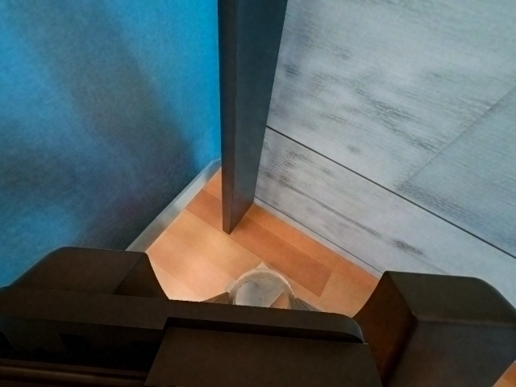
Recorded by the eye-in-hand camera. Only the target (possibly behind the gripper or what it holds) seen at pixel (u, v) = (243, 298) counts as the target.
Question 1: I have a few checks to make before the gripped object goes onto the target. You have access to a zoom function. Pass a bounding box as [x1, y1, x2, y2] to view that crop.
[180, 230, 310, 360]
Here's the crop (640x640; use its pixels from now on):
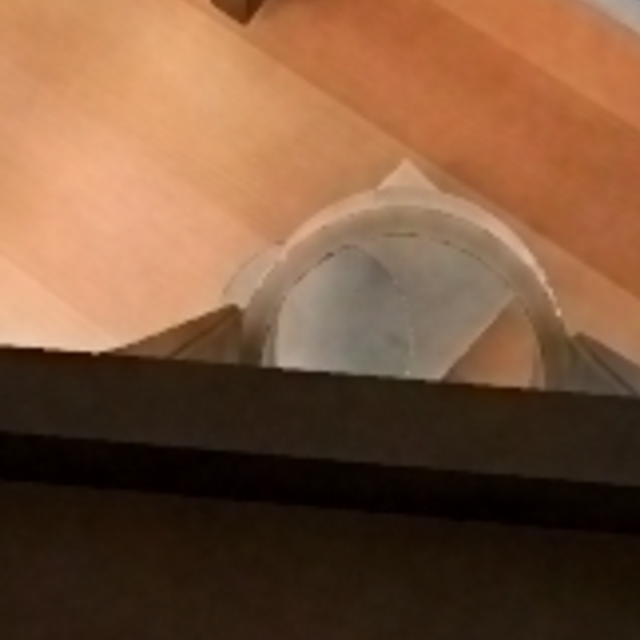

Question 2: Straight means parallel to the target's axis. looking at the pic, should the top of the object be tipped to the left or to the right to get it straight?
right

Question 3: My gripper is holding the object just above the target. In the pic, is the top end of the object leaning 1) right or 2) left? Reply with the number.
2

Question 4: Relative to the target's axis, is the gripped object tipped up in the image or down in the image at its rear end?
Down

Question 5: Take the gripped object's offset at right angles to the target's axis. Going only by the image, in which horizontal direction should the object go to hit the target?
Leftward

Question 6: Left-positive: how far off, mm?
-11 mm

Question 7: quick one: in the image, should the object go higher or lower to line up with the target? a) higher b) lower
a

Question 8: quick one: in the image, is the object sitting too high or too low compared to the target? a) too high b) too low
b
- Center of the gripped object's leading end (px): (404, 346)
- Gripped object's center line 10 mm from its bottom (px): (402, 370)
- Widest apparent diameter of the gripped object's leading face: 328 px
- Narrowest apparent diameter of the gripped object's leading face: 312 px
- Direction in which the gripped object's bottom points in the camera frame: [0.03, 0.14, 0.99]

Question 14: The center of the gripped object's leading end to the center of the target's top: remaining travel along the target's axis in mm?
Hard to tell when looking along the axis: probably 16 to 36 mm. A side view would help.
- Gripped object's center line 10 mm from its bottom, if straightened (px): (412, 338)
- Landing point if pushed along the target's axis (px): (391, 360)
